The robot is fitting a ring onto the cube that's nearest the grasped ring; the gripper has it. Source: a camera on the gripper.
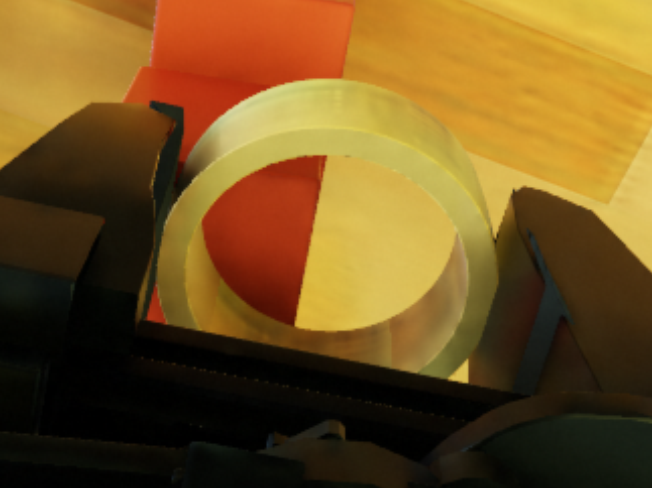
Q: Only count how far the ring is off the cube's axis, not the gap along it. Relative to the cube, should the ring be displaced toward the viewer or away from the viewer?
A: Away from the viewer
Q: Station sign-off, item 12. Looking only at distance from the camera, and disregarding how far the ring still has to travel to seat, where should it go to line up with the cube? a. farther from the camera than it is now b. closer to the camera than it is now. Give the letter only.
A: a
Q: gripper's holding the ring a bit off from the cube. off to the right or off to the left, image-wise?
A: to the right
